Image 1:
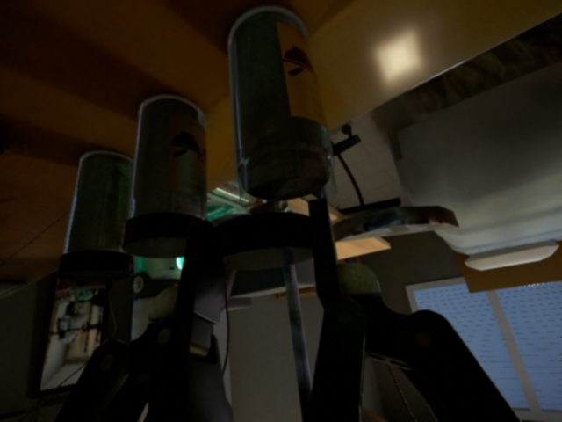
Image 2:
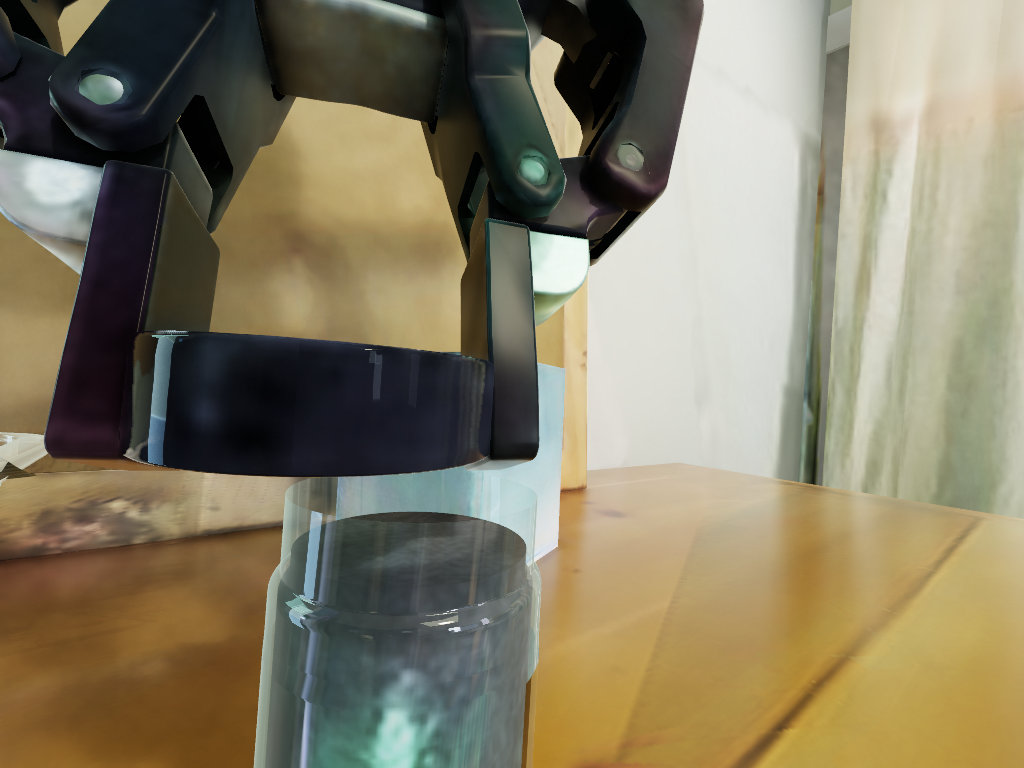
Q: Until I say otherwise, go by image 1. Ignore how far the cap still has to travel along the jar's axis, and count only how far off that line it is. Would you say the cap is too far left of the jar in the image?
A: Yes
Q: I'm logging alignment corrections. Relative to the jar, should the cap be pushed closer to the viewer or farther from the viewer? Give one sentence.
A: It should be pushed closer to the viewer.
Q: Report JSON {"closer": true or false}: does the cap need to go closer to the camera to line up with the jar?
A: {"closer": true}
